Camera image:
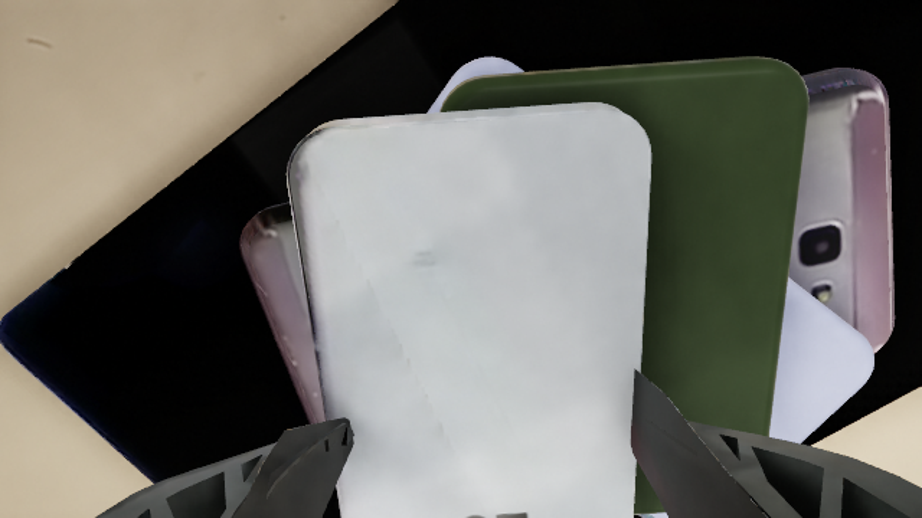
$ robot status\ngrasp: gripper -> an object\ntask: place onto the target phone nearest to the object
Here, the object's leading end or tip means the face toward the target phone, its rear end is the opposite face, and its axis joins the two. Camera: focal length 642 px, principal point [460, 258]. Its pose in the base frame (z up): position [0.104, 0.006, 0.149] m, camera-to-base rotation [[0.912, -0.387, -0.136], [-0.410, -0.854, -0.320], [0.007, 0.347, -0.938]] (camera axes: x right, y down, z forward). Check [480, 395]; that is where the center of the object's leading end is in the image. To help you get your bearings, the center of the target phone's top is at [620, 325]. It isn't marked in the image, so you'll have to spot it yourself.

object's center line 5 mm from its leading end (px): [481, 410]
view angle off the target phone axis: 30°
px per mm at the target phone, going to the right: 5.2
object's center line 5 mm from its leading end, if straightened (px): [481, 410]
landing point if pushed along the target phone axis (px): [480, 387]

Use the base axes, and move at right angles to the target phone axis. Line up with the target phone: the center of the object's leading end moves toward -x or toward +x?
+x

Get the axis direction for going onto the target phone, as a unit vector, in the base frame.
[0.00, 0.00, -1.00]

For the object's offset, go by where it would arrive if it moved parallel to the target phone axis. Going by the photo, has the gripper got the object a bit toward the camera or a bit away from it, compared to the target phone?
A bit away from the camera, 5.6 mm.

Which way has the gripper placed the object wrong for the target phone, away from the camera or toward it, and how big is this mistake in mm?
Away from the camera, 5.6 mm.

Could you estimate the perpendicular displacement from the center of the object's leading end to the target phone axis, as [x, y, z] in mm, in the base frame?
[30.7, 1.4, 0.0]

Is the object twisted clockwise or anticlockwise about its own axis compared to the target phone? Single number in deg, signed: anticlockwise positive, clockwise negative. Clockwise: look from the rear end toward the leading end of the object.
0

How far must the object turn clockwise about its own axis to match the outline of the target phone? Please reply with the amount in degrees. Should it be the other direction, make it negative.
0

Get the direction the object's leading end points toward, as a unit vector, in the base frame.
[0.00, 0.02, -1.00]

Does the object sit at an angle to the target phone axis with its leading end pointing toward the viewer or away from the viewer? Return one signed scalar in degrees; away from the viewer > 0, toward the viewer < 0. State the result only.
-1

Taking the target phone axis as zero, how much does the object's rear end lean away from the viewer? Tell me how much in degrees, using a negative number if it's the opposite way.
1

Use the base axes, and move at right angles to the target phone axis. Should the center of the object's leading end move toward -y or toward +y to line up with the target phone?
+y

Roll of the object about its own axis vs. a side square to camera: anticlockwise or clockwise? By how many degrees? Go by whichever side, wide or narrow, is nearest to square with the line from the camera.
clockwise, 1°
